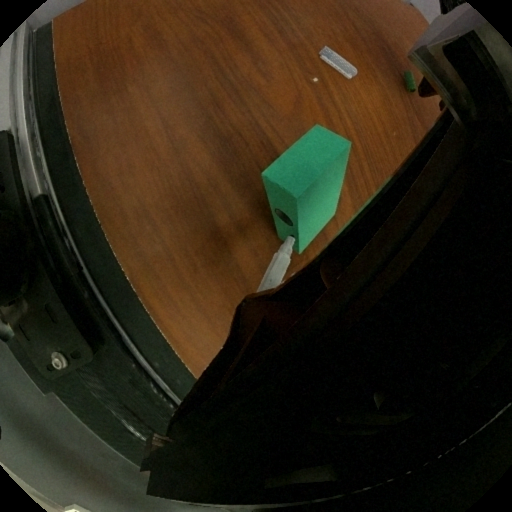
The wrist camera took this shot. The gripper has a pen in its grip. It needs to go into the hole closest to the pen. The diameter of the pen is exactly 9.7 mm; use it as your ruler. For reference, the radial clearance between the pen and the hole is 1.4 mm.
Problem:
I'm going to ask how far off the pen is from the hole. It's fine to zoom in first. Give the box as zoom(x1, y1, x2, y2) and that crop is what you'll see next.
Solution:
zoom(210, 190, 320, 300)
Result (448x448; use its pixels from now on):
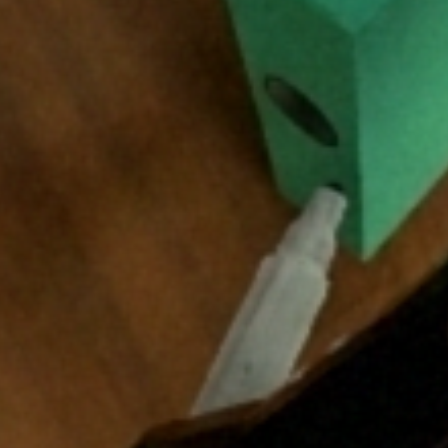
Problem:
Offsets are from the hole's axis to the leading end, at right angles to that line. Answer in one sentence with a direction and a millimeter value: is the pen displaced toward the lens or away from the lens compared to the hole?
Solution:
It is displaced 6.0 mm away from the lens.
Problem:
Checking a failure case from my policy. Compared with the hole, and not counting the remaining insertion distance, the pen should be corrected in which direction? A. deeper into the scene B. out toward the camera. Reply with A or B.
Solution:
B
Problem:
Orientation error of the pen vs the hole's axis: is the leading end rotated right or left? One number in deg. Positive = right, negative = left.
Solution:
-16
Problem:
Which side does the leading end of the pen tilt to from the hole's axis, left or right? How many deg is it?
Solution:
Left, 16°
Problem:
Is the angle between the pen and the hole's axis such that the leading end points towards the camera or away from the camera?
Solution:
Away
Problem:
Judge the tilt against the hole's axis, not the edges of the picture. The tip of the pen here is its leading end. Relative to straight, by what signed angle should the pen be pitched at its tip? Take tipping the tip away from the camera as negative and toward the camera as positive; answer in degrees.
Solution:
+12°
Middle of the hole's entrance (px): [300, 111]
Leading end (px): [336, 183]
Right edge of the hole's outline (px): [333, 142]
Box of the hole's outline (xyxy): [267, 79, 334, 143]
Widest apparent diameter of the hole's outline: 89 px
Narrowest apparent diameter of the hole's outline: 26 px
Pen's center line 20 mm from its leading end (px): [282, 302]
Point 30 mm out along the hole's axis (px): [153, 268]
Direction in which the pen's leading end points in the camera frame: [0.43, -0.85, 0.29]
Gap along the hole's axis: 2.4 mm
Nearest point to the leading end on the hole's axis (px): [289, 123]
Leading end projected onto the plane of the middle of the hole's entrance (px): [347, 171]
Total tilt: 20°
